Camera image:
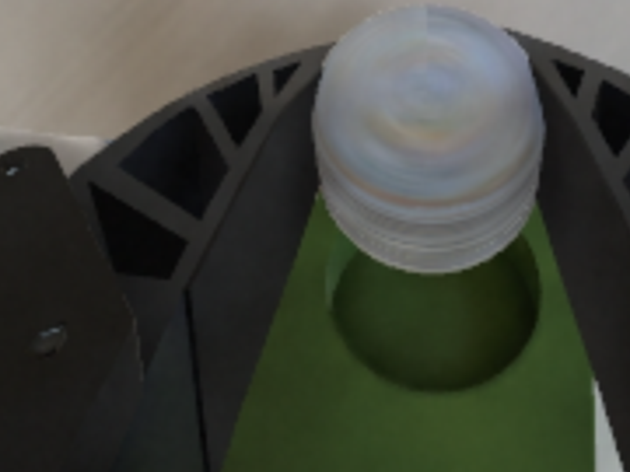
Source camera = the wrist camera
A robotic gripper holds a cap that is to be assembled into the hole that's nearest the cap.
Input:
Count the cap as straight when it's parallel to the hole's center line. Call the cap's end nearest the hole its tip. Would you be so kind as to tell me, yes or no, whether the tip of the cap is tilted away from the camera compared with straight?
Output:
Yes
